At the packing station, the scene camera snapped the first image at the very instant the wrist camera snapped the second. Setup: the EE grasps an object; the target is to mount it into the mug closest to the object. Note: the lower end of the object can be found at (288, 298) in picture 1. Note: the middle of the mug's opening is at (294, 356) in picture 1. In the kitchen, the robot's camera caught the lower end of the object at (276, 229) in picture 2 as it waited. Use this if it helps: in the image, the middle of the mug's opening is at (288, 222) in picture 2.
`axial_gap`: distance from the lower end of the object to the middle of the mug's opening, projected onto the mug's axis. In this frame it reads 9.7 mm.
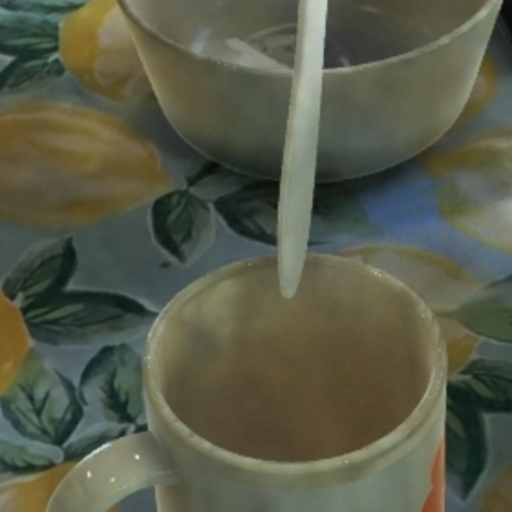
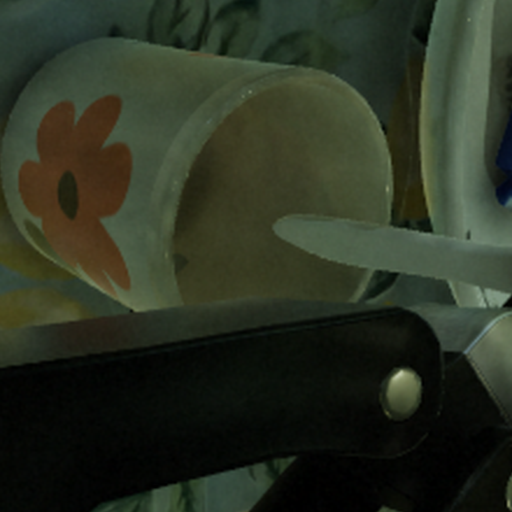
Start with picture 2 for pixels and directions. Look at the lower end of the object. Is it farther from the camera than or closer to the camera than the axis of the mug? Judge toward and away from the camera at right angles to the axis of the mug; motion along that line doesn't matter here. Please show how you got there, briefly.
Picture 2: leading end at (276, 229), mug at (288, 222)
Picture 1: leading end at (288, 298), mug at (294, 356)
Let g be the gap along the axis, d the offset away from picture 2's camera, and s the offset downward in picture 2
s ≈ 2.7 mm
In picture 2 it looks -2.4 mm out along the axis: 0.69 g + 0.72 d - 0.01 s = -2.4
In picture 1 it looks 16.0 mm out along the axis: 0.71 g - 0.7 d + 0.09 s = 16.0
Solving: g = 9.7 mm, d = -12.6 mm
Final answer: Closer

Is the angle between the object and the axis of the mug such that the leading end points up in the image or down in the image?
Down

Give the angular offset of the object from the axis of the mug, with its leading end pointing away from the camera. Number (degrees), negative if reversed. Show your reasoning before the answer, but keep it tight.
Leading end at (276, 229)
50 mm back along its center line: (382, 246)
If it were straight, that would be at (427, 284)
The difference has a component of 45.8 px closer to the camera
At about 3.07 px/mm, that's 45.8 / 3.07 = 14.9 mm
Its rear end leans asin(14.9 / 50) = 17° that way, so its leading end points farther from the camera
Final answer: 17
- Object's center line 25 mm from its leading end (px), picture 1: (295, 215)
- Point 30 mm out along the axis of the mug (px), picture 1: (291, 275)
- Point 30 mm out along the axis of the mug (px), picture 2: (368, 251)
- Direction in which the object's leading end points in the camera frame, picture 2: [-0.37, -0.07, 0.93]
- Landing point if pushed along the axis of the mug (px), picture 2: (252, 220)
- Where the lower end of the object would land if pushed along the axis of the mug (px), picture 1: (289, 323)

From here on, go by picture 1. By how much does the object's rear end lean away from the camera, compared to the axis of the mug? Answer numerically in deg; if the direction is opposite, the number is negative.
17

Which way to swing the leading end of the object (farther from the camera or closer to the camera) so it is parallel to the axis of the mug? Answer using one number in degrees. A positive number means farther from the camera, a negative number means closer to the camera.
17

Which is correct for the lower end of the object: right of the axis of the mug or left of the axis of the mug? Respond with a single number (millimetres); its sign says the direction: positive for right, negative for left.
-1.1

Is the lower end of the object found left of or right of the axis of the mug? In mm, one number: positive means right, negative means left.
-1.1
